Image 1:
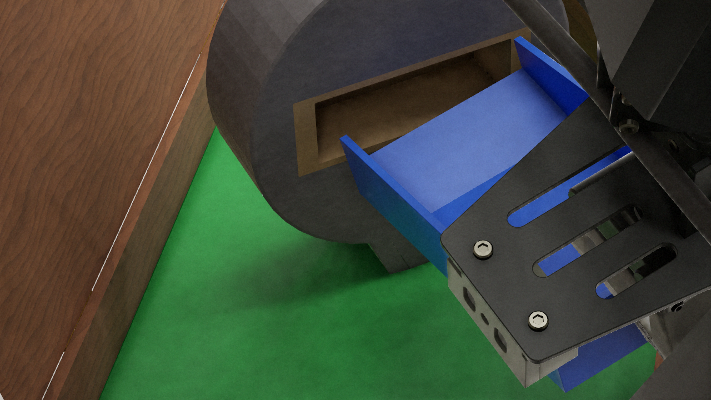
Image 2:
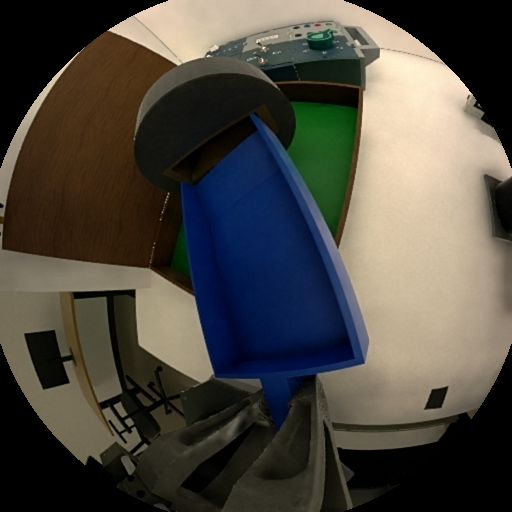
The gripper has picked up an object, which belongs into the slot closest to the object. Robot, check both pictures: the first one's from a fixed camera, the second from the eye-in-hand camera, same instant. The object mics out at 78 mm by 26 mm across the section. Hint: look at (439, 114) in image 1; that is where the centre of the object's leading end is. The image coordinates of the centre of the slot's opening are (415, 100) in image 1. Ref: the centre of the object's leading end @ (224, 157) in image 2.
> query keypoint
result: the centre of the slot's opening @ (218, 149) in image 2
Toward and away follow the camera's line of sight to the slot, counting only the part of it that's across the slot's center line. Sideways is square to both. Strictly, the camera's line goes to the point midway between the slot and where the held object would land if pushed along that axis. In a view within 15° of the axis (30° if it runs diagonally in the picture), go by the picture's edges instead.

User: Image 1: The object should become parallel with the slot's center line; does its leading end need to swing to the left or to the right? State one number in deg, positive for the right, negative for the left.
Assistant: +6

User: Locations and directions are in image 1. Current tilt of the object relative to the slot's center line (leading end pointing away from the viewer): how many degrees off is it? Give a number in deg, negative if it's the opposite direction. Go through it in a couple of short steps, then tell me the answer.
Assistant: If it were straight, the object would be seen about 46° from end-on
It's seen about 39° from end-on
Its back end leans 46 - 39 = 7° toward the viewer, so its leading end points away from the viewer
=> +7

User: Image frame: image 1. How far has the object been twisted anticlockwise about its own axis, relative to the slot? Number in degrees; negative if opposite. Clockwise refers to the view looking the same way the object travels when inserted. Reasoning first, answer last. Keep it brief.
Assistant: Across its leading end, its midline runs from (349, 166) to (528, 63)
Matched to the slot, that would run from (344, 148) to (531, 80)
So it's rolled about 11° anticlockwise
=> +11
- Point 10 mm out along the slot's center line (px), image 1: (427, 115)
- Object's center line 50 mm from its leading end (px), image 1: (510, 173)
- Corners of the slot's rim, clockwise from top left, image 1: (314, 103), (511, 38), (510, 98), (318, 163)
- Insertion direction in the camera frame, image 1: [-0.43, -0.58, 0.69]
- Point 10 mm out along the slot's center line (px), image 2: (221, 157)
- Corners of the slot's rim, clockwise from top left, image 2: (170, 169), (255, 111), (269, 134), (192, 180)
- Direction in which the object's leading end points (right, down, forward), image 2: [-0.27, -0.90, 0.33]
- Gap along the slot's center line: 13.8 mm
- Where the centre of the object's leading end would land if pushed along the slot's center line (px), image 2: (220, 145)
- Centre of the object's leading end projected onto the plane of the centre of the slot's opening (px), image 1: (422, 93)
